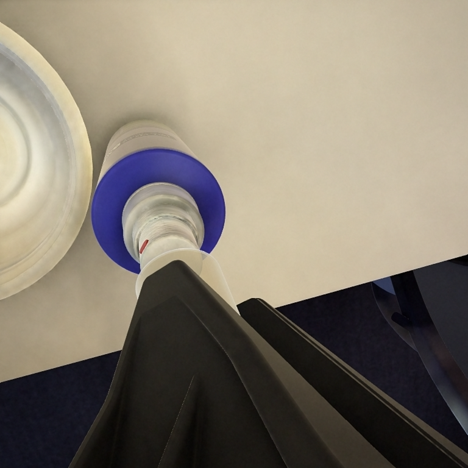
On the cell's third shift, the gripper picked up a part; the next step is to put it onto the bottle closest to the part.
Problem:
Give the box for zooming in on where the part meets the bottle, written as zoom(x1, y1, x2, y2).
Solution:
zoom(80, 210, 240, 370)
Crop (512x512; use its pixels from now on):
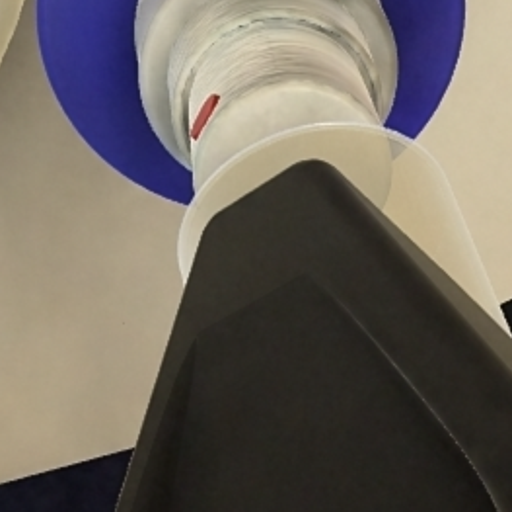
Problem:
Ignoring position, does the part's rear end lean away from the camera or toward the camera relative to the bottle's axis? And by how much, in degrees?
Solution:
Away, 17°
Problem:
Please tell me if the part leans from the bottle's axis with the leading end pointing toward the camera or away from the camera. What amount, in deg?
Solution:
Toward, 17°
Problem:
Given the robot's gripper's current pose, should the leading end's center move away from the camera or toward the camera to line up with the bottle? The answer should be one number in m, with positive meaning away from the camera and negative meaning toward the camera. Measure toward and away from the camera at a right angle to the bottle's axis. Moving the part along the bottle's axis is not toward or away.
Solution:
-0.0004
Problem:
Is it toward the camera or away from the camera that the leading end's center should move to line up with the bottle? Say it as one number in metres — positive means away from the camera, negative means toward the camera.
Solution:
-0.0004
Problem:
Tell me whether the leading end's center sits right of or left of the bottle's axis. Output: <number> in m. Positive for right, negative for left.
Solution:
0.0007
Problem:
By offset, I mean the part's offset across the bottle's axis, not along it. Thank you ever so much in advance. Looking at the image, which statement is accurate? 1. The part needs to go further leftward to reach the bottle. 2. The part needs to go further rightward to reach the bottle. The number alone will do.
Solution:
1
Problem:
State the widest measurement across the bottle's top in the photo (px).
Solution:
202 px
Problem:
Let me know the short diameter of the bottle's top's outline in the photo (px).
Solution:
185 px
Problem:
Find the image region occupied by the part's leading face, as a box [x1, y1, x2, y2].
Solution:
[178, 120, 453, 337]
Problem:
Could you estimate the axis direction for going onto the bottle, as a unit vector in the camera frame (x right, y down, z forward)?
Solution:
[-0.22, -0.31, 0.92]
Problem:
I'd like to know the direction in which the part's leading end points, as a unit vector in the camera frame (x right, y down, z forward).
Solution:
[-0.29, -0.56, 0.77]
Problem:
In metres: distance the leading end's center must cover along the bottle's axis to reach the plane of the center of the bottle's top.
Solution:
0.0115 m
